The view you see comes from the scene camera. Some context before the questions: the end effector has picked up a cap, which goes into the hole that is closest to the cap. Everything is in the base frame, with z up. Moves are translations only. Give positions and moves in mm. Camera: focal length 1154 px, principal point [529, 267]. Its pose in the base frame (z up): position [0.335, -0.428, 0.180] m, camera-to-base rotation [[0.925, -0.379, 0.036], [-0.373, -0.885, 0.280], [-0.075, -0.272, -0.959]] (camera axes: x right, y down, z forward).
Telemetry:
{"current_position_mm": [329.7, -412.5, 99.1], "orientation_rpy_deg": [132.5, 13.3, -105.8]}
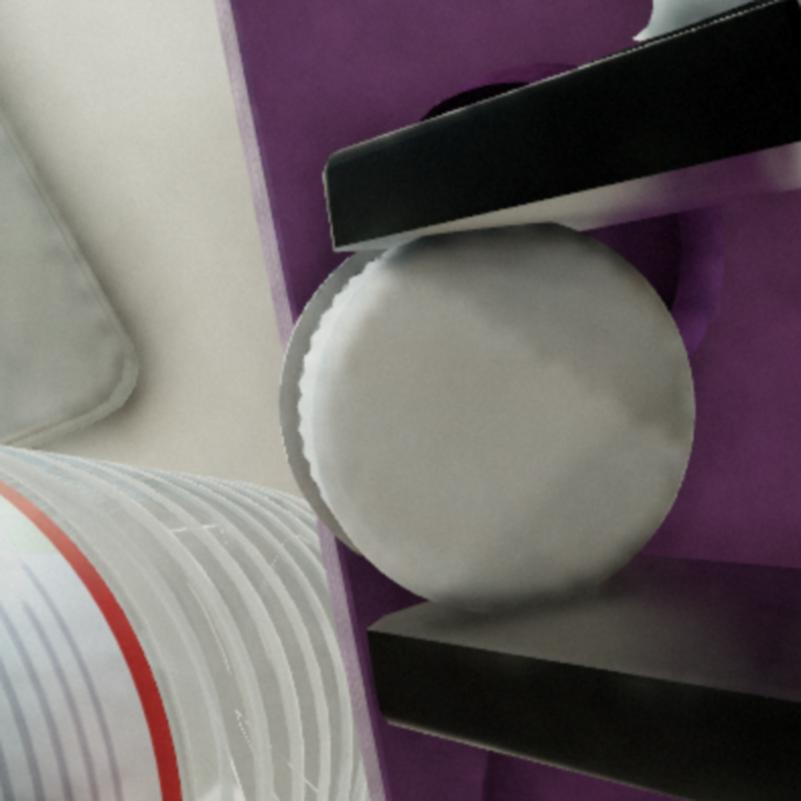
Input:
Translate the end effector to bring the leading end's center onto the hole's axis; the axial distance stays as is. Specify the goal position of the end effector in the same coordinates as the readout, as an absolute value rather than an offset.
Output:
[344.7, -405.0, 98.1]

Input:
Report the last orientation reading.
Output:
[132.5, 13.3, -105.8]

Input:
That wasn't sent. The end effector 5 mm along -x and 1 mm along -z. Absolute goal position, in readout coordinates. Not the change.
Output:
[324.7, -412.5, 98.1]
